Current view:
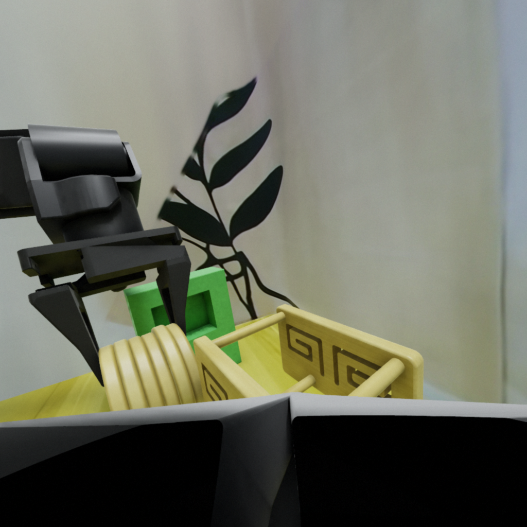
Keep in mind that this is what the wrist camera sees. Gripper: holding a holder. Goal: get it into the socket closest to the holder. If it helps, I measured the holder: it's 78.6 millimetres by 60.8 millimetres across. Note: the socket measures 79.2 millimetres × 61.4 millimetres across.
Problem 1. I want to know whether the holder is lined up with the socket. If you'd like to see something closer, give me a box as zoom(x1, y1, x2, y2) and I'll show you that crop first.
zoom(80, 247, 360, 527)
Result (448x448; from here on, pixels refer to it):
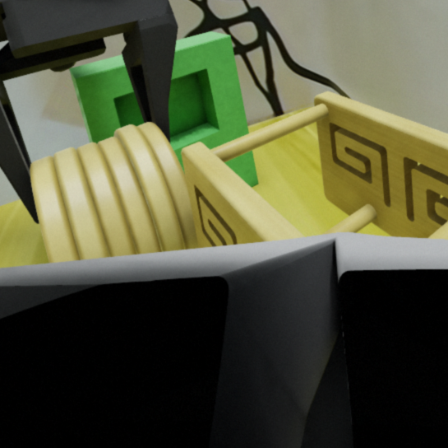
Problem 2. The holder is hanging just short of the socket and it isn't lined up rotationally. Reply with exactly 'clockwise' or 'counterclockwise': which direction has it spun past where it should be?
clockwise
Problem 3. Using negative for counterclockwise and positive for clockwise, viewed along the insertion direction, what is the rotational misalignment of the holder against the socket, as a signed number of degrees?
+2°
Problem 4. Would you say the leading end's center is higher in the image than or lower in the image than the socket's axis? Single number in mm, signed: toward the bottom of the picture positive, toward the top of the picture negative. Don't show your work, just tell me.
-18.3
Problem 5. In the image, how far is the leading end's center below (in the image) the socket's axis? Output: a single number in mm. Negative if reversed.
-18.3
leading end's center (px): (269, 172)
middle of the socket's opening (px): (171, 116)
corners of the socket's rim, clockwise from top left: (113, 98), (206, 68), (219, 130), (131, 168)
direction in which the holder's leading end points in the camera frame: [-0.58, -0.09, 0.81]
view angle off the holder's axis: 41°
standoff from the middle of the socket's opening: 167.1 mm
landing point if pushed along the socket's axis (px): (164, 96)
